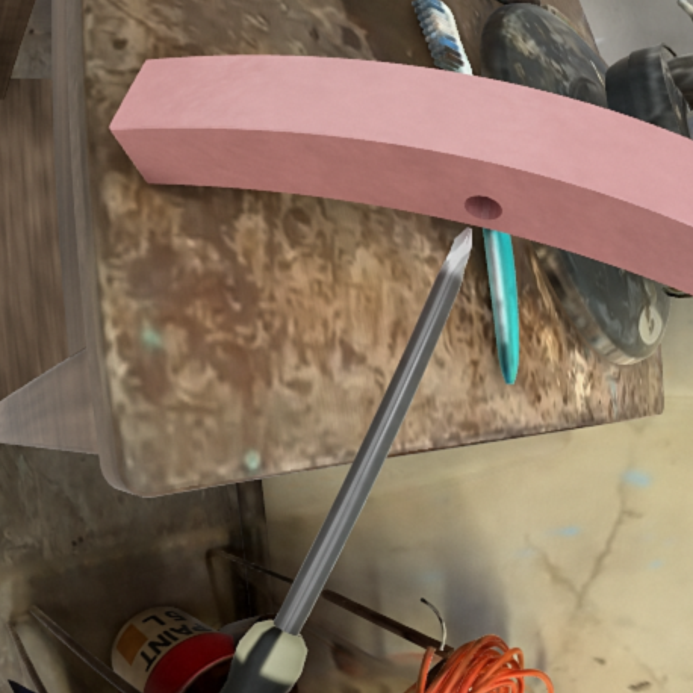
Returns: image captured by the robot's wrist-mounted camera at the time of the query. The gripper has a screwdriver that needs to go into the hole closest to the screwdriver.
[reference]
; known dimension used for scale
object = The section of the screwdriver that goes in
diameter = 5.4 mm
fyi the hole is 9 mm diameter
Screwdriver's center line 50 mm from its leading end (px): [382, 432]
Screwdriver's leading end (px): [469, 229]
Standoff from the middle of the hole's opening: 10 mm
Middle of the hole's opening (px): [483, 208]

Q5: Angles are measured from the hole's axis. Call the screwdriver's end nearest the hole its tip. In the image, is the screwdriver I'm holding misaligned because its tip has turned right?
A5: Yes
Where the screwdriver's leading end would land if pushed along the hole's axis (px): [475, 195]

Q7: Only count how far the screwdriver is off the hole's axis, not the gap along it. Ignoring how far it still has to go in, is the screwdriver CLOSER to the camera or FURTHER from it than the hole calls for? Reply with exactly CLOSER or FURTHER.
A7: CLOSER

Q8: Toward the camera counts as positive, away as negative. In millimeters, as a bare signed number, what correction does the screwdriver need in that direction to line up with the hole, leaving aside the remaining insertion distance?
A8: -4
